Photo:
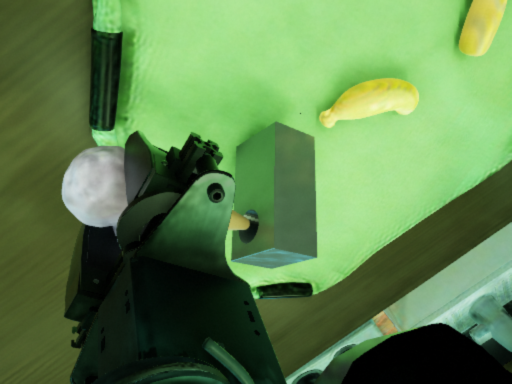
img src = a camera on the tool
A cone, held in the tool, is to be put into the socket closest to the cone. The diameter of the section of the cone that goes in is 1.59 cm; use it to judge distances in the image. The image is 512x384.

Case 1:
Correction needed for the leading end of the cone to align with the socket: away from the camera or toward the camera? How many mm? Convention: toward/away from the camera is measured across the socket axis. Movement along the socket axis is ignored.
away, 4 mm
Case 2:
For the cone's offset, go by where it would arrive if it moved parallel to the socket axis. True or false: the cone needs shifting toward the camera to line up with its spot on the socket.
False
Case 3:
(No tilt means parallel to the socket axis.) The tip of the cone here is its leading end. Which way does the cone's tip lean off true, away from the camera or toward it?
Away
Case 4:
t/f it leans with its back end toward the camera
true
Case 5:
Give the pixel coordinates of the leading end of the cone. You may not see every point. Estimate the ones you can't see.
[248, 224]
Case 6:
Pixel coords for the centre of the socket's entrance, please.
[248, 226]
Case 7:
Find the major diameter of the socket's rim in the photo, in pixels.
35 px
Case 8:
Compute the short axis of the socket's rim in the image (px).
19 px
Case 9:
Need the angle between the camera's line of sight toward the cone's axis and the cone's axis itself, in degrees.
54.5 degrees
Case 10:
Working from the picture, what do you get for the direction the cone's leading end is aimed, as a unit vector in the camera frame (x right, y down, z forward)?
[0.78, 0.25, 0.58]
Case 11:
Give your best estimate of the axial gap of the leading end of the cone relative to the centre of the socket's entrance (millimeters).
3 mm
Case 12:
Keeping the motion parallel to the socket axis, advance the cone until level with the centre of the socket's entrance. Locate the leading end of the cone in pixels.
[252, 225]
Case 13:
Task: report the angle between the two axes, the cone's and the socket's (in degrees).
2.9 degrees
